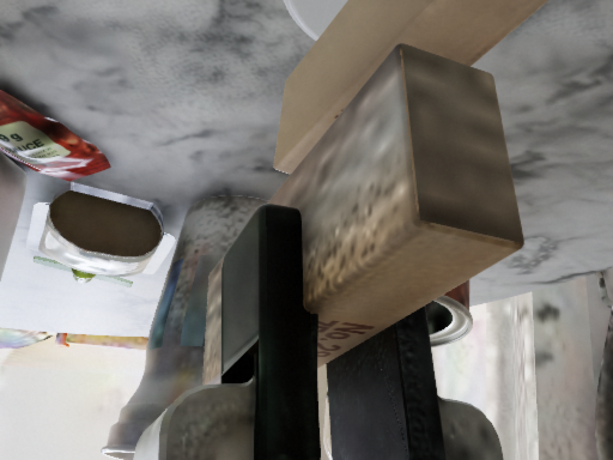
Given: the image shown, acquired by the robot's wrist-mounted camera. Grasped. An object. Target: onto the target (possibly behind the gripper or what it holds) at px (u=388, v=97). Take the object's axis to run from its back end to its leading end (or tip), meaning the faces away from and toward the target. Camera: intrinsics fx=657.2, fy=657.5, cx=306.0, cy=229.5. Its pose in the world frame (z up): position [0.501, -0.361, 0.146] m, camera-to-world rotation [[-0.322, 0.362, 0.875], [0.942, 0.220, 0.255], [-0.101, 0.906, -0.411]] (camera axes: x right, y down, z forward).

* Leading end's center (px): (316, 197)
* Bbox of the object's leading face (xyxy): [207, 37, 496, 283]
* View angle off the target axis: 54°
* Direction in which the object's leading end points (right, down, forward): [-0.01, -0.89, 0.46]
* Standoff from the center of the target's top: 21.7 mm
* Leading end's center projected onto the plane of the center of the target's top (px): (327, 91)

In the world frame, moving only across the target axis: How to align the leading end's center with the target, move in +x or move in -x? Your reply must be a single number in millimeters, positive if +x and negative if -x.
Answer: -3.3

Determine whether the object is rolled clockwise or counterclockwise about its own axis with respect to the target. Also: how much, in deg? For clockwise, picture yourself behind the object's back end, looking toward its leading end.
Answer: 1° counterclockwise

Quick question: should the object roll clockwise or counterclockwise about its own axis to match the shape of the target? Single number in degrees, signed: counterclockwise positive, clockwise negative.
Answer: -1

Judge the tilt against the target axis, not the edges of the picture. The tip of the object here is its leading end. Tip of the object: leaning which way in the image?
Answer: Left

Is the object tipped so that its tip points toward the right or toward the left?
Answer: Its tip points toward the left.

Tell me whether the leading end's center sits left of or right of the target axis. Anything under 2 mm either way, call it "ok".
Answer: Left

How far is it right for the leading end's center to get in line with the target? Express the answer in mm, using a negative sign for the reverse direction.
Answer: +11.0

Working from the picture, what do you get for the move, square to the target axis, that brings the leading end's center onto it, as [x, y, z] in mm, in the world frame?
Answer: [-3.3, 10.5, 0.0]

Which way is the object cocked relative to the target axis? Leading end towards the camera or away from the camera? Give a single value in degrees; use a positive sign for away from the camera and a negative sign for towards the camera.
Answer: +3

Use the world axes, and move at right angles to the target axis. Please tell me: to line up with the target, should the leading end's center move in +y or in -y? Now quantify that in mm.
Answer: 10.5 mm +y

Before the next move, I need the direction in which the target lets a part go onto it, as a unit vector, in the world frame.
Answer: [0.00, 0.00, -1.00]
